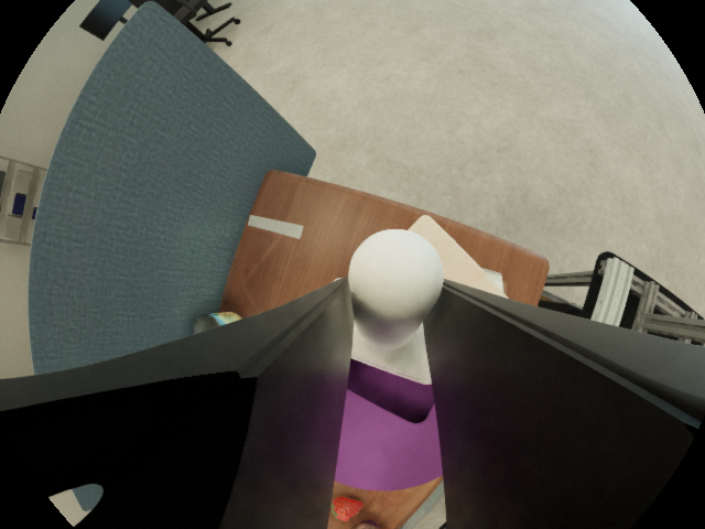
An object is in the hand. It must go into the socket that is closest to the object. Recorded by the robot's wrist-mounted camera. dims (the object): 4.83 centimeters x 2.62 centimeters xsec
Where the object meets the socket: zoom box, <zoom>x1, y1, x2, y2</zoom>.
<zoom>190, 140, 550, 500</zoom>
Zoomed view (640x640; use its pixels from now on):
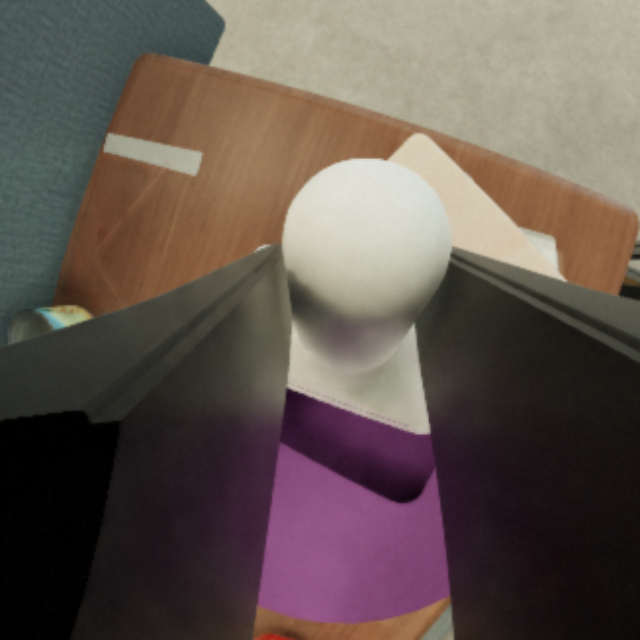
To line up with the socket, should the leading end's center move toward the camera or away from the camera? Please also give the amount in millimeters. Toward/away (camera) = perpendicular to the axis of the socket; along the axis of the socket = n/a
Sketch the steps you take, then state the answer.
Leading end at (343, 342), socket at (341, 405)
Gap along the axis ≈ 13.8 mm
Pushed straight in, it lands at (351, 365)
Its miss has a component of 33.2 px away from the camera
Scale that way ≈ 4.09 px/mm
Offset = 33.2 / 4.09 = 8.1 mm
Answer: toward, 8.1 mm
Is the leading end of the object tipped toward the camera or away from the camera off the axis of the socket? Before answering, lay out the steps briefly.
Leading end at (343, 342)
50 mm back along its center line: (371, 220)
If it were straight, that would be at (284, 175)
The difference has a component of 66.9 px toward the camera
At about 6.72 px/mm, that's 66.9 / 6.72 = 10.0 mm
Its tail end leans asin(10.0 / 50) = 12° that way, so its leading end points away from the camera
Answer: away
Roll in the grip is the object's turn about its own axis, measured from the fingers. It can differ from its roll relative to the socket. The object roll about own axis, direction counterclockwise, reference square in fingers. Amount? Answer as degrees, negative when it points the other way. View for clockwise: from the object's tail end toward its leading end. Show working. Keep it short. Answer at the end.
Across its leading end, its midline runs from (237, 301) to (453, 380)
Square in the fingers, that would run from (226, 339) to (457, 340)
So it's rolled about 21° clockwise
Answer: -21
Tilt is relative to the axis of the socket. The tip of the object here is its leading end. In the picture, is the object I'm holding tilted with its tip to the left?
Yes
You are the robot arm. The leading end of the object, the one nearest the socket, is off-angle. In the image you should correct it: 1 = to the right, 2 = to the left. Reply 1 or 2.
1
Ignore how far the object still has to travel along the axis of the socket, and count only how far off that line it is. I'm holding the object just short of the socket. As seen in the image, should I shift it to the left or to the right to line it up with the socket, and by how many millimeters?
To the left, 5.8 mm
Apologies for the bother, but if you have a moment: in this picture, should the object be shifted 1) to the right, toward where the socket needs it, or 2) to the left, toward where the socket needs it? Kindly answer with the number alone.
2
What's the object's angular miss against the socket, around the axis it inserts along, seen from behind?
8 degrees counterclockwise
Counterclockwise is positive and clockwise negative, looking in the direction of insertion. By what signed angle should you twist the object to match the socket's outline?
-8°
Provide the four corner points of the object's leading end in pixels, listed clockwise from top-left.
(261, 250), (469, 322), (434, 440), (210, 356)
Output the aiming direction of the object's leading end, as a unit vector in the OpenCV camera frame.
[0.04, 0.50, 0.87]
